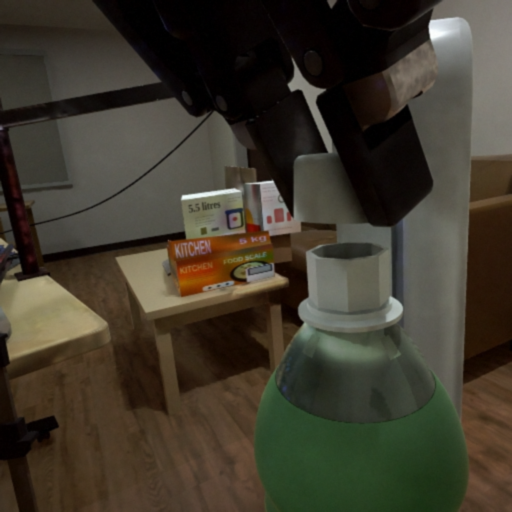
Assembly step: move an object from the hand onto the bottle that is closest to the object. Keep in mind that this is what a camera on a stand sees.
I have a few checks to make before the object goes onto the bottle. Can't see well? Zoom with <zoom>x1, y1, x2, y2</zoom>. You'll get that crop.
<zoom>270, 150, 410, 290</zoom>
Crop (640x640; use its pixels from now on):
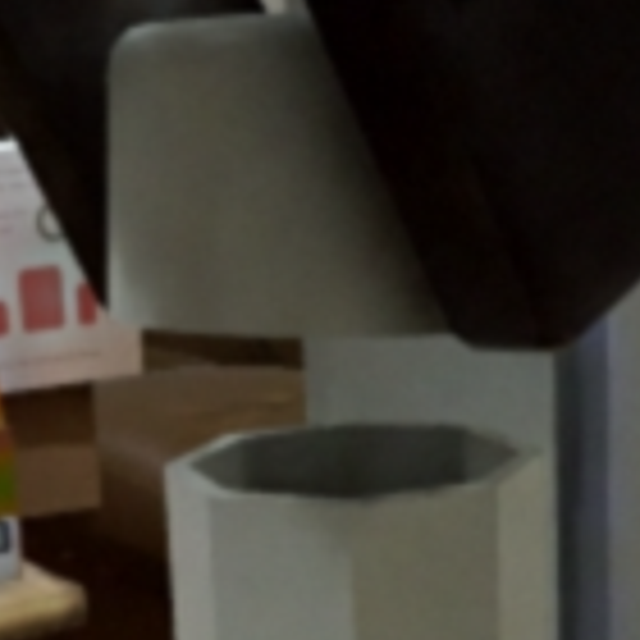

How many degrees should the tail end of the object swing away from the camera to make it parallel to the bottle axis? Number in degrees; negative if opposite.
-4

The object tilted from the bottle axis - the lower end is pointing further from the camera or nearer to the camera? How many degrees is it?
Nearer, 4 degrees
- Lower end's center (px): (331, 313)
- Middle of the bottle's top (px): (349, 456)
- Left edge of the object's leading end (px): (110, 314)
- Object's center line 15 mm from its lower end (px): (335, 87)
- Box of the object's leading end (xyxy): [108, 295, 566, 337]
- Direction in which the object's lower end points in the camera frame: [0.02, 0.98, 0.19]
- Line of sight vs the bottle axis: 76 degrees
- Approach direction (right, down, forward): [0.09, 0.97, 0.24]
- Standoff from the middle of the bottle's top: 9.1 mm
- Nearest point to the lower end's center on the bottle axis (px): (345, 322)
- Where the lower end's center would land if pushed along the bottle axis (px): (335, 444)
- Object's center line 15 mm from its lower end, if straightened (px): (323, 88)
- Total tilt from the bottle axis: 5 degrees
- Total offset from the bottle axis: 3.8 mm
